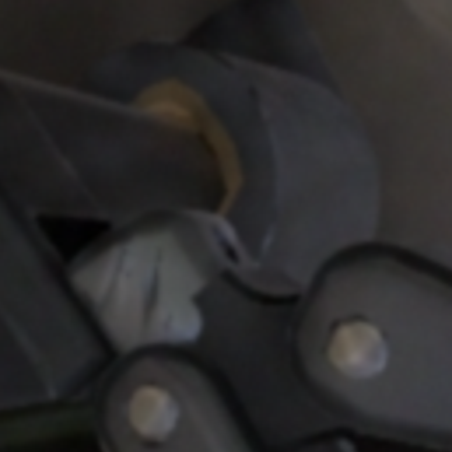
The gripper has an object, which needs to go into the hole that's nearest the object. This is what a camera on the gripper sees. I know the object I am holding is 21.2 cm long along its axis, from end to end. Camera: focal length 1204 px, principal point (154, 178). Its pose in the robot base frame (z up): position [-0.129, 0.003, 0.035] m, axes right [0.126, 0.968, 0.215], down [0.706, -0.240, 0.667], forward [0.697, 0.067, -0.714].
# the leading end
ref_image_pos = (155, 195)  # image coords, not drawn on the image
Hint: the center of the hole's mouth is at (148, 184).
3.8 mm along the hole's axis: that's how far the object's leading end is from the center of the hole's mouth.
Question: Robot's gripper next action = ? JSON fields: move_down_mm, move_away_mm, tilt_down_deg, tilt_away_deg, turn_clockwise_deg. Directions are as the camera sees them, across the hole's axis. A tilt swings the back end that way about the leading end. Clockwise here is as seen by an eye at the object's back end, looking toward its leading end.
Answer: {"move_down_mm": -1.8, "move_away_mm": 4.3, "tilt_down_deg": 0, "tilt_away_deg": 9, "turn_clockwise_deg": 0}
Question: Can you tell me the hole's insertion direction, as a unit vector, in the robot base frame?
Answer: [0.69, 0.57, -0.43]
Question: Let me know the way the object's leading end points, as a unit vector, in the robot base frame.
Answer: [0.73, 0.44, -0.53]
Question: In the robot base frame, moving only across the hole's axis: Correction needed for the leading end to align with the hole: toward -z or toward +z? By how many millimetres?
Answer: -z, 4 mm
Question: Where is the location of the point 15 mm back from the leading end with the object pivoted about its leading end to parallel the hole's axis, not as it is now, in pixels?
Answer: (106, 191)
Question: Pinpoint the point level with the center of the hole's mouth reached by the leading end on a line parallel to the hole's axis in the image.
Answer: (167, 196)
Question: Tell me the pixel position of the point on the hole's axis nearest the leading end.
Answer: (136, 183)
